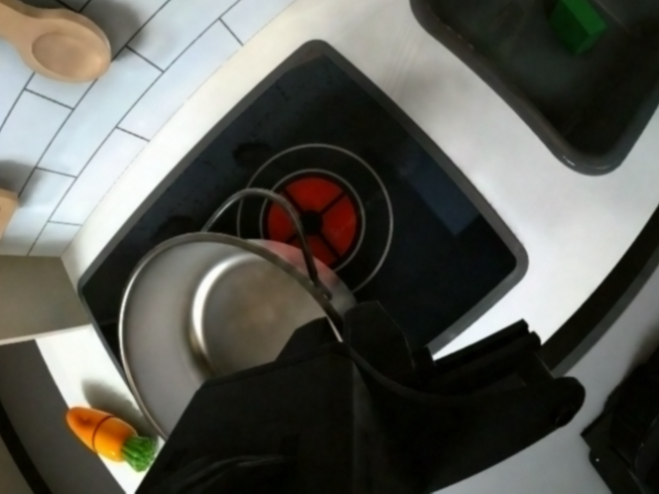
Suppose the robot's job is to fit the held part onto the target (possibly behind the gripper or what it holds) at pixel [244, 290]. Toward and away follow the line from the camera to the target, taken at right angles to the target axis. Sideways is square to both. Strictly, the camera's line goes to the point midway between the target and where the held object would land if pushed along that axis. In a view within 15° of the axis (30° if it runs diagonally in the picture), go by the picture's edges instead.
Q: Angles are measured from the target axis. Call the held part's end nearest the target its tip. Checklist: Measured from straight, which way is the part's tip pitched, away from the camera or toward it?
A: The tip is pitched 7° toward the camera.
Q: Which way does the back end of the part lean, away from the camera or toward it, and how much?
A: Away from the camera, 7 degrees.
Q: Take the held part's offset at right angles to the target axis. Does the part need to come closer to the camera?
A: No.
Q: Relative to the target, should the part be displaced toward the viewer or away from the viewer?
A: Away from the viewer
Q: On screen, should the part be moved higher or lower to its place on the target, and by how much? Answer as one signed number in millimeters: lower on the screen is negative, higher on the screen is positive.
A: +32.1 mm
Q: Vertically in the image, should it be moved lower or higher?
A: Higher
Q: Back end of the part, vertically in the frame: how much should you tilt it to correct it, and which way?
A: 3°, up
